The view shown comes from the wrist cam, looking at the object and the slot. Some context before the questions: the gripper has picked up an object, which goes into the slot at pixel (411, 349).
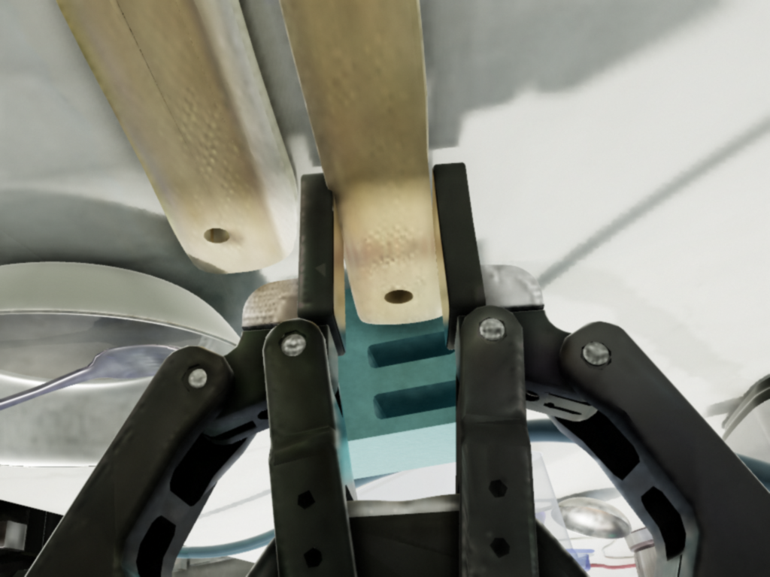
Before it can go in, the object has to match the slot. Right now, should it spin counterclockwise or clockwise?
counterclockwise
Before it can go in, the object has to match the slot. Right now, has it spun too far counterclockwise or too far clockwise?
clockwise
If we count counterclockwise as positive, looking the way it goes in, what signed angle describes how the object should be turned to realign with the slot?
3.9°
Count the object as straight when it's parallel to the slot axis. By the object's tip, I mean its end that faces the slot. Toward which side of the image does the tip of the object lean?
Left
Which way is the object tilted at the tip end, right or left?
Left
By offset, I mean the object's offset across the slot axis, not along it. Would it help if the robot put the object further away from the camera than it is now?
No
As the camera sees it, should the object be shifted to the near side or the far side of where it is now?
the near side
